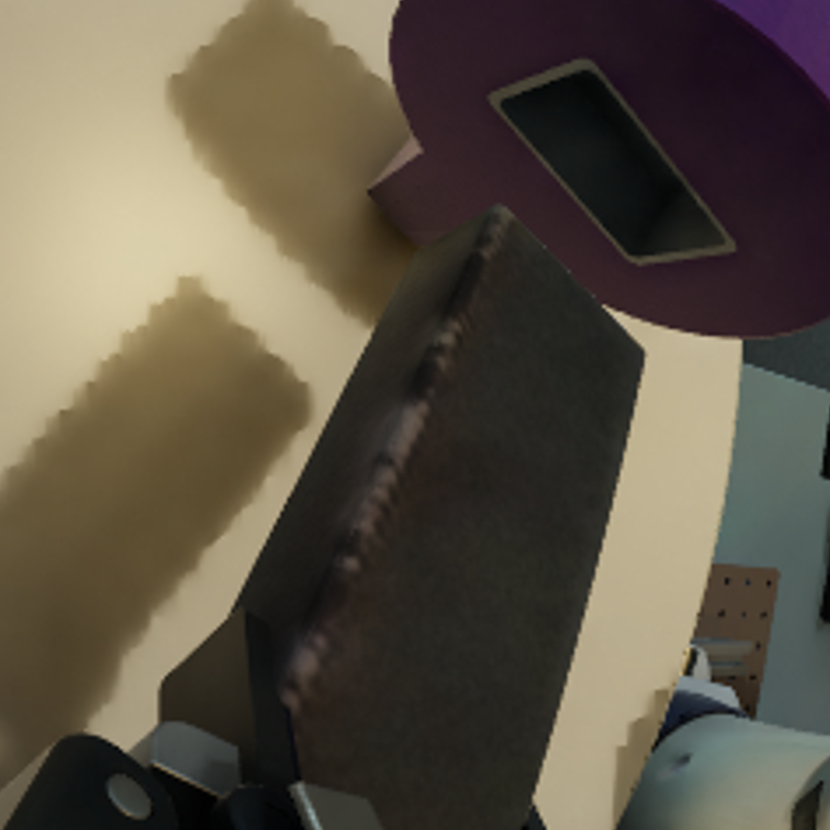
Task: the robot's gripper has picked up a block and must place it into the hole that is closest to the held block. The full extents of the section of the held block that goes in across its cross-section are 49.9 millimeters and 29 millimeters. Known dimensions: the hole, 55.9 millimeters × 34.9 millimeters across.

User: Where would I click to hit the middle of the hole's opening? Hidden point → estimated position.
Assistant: [613, 172]
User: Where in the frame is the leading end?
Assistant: [533, 298]
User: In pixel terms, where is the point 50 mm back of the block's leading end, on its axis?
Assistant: [463, 487]
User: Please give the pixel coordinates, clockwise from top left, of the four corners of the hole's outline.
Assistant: [494, 101], [590, 67], [733, 244], [630, 258]
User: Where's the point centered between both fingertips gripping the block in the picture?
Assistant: [340, 717]
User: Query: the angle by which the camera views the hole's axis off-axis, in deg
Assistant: 56°
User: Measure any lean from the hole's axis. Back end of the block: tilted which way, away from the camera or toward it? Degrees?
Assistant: Toward the camera, 18°
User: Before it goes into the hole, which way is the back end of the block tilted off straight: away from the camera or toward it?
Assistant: The back end is tilted 18° toward the camera.
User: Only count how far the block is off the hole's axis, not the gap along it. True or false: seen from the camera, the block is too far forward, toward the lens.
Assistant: False
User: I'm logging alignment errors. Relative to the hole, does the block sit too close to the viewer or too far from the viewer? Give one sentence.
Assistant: It sits too far from the viewer.
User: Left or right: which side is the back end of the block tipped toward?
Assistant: Right
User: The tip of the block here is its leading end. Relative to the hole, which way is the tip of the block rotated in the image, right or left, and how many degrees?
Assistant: Left, 9 degrees
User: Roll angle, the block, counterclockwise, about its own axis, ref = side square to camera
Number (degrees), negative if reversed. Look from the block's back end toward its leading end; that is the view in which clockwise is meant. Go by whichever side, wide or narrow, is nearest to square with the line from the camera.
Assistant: -33
